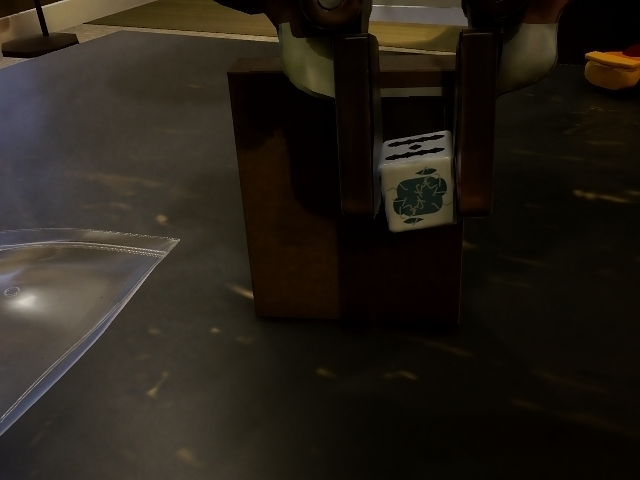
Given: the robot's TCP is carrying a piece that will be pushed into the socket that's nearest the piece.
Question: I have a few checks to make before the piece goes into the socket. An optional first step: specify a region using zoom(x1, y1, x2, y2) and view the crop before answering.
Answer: zoom(350, 40, 570, 260)
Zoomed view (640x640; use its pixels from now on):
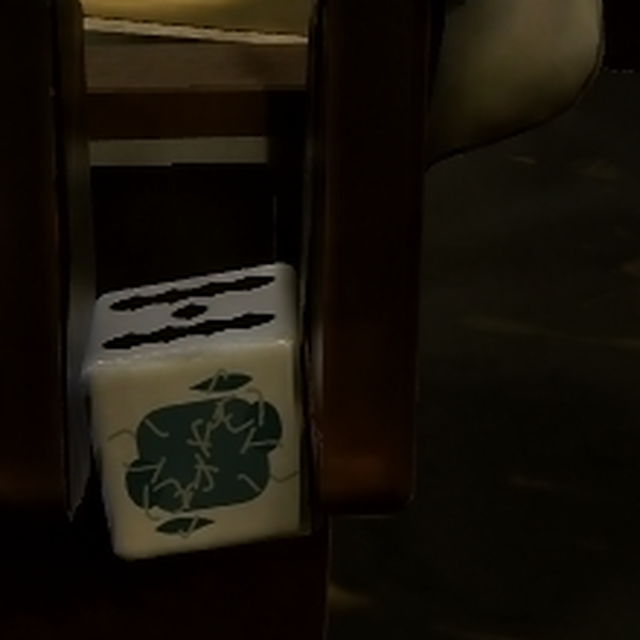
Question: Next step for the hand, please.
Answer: Twist the piece 9° clockwise, as seen from its rear end. Shift the piece 4 mm left and 4 mm towards the camera. Then slide it straight in.
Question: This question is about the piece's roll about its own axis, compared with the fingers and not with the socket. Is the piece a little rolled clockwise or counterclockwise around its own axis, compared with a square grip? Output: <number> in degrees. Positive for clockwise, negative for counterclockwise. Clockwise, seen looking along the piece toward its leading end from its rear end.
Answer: -8
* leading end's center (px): (208, 369)
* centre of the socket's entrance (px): (163, 272)
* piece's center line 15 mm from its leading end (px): (205, 451)
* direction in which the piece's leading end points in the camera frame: [0.14, -0.48, 0.86]
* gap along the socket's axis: 10 mm
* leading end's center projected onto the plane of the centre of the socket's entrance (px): (210, 320)
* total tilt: 0°
